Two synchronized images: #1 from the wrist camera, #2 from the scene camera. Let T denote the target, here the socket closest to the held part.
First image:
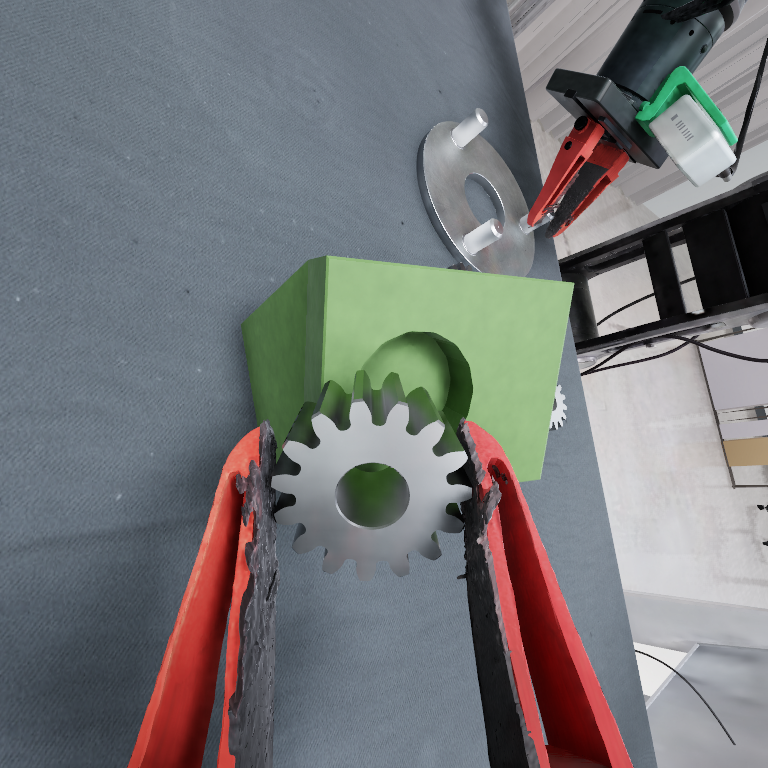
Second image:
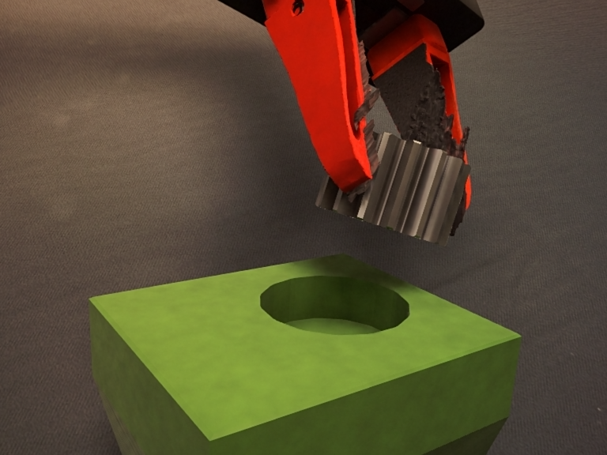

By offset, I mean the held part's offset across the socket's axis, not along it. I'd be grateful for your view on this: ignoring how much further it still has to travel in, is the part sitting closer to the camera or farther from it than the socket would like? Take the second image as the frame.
farther
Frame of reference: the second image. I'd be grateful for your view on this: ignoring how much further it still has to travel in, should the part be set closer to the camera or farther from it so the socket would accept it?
closer
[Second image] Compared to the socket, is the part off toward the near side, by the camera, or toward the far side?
Toward the far side, 20 mm.
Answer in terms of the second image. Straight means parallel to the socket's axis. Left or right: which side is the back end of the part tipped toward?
Right
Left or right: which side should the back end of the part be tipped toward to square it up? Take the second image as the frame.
Left
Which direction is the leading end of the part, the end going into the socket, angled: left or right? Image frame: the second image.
left
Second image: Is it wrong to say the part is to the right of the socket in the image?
No
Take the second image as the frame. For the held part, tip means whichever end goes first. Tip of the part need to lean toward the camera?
No
